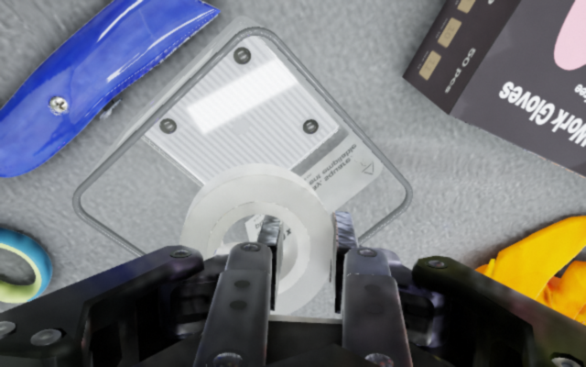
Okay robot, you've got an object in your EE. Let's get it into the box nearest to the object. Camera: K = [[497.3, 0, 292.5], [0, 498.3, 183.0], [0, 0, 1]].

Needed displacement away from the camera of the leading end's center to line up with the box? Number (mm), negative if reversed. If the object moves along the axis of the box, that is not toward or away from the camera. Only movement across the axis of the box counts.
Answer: -8.4

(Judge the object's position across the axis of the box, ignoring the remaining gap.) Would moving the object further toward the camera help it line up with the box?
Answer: Yes

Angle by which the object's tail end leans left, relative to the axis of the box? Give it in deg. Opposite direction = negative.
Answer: 1

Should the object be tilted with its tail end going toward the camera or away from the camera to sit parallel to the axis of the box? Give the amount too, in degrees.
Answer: Away, 16 degrees

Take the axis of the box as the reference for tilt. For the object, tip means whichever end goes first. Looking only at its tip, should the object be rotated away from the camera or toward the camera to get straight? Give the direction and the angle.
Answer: Toward the camera, 16°

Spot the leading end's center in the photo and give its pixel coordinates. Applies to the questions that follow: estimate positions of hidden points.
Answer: (256, 232)

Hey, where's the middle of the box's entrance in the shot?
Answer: (252, 202)

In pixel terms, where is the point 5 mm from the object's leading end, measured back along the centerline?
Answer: (257, 237)

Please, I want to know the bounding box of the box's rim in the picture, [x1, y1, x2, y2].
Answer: [68, 24, 416, 328]

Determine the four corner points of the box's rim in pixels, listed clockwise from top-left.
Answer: (68, 206), (257, 24), (416, 199), (248, 328)

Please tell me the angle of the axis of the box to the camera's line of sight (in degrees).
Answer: 32 degrees

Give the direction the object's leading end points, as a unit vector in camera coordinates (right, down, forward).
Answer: [-0.11, -0.25, 0.96]

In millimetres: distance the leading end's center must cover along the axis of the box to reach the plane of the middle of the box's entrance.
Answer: 8.4 mm

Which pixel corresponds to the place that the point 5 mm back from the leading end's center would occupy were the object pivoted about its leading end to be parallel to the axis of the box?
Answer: (258, 240)

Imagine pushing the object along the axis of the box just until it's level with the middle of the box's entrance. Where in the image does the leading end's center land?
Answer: (255, 220)

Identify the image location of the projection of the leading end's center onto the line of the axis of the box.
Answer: (253, 214)
